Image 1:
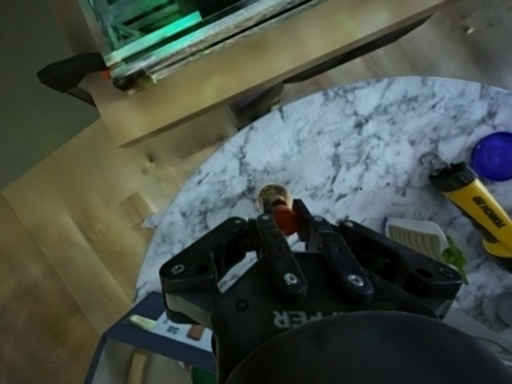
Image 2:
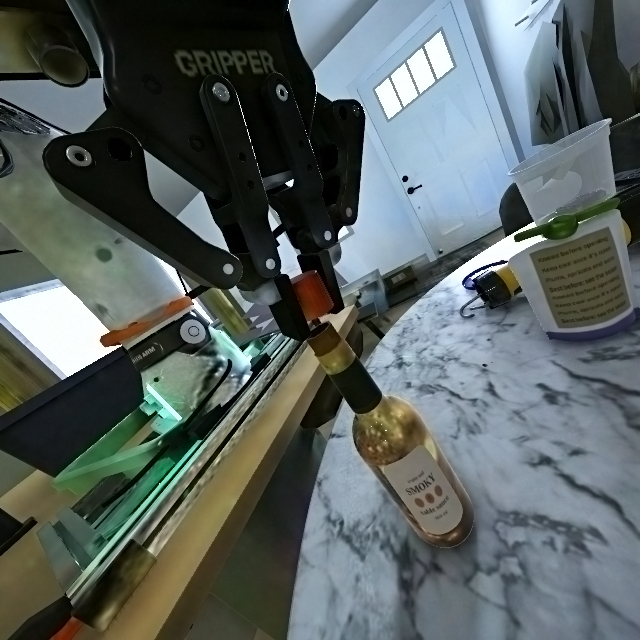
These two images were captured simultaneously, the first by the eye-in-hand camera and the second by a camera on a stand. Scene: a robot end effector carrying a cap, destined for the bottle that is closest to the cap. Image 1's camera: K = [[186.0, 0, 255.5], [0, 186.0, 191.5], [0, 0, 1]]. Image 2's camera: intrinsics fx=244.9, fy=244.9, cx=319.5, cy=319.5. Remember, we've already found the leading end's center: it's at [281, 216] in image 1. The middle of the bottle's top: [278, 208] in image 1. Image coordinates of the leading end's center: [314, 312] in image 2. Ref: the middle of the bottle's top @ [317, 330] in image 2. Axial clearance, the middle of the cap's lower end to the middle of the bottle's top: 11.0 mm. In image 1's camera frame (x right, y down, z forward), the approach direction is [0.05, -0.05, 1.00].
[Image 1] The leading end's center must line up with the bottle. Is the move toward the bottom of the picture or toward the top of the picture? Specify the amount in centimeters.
0.6 cm up

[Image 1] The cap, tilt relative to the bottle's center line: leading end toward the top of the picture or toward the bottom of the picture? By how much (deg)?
9° up

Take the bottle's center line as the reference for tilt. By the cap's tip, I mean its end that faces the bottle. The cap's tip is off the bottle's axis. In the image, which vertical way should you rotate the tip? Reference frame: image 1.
Down

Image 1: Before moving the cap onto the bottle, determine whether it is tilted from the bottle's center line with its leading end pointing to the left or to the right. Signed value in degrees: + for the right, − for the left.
-6

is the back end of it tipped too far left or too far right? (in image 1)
right
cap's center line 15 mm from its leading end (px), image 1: [284, 222]
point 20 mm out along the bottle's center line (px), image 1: [279, 212]
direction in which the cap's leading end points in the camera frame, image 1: [-0.05, -0.20, 0.98]
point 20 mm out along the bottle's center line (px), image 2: [298, 302]
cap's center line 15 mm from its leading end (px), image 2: [303, 288]
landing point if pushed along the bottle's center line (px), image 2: [324, 327]
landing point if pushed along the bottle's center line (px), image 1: [280, 214]

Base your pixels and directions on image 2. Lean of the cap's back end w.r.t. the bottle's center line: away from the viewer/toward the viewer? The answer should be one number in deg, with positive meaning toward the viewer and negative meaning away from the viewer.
5

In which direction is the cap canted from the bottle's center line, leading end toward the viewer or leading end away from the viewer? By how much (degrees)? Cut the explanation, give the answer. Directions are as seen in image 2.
5° away
